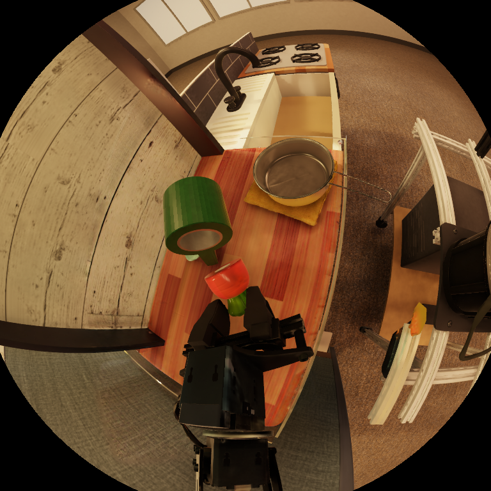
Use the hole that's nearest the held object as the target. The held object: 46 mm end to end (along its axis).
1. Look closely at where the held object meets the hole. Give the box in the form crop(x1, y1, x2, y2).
crop(120, 190, 270, 340)
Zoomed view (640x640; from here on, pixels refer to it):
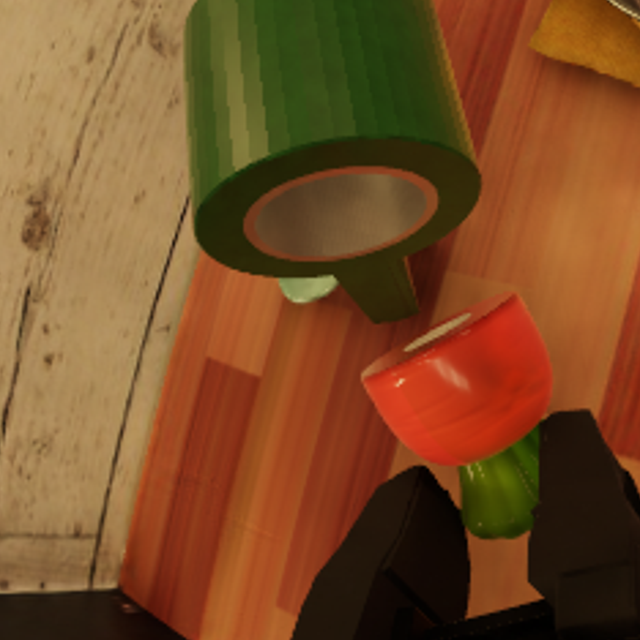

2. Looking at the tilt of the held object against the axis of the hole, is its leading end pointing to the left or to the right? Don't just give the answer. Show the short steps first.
Leading end at (435, 333)
30 mm back along its center line: (506, 456)
If it were straight, that would be at (471, 475)
The difference has a component of 42.0 px to the right
At about 4.95 px/mm, that's 42.0 / 4.95 = 8.5 mm
Its back end leans asin(8.5 / 30) = 16° that way, so its leading end points to the left
=> Left

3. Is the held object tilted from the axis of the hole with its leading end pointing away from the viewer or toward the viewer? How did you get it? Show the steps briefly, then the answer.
If it were straight, the held object would be seen about 73° from end-on
It's seen about 96° from end-on
Its back end leans 96 - 73 = 23° away from the viewer, so its leading end points toward the viewer
=> Toward

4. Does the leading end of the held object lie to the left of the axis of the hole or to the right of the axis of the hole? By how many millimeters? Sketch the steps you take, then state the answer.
Leading end at (435, 333), hole at (340, 218)
Gap along the axis ≈ 29.6 mm
Pushed straight in, it lands at (405, 206)
Its miss has a component of 67.2 px to the right
Scale that way ≈ 4.6 px/mm
Offset = 67.2 / 4.6 = 14.6 mm
=> Right, 14.6 mm
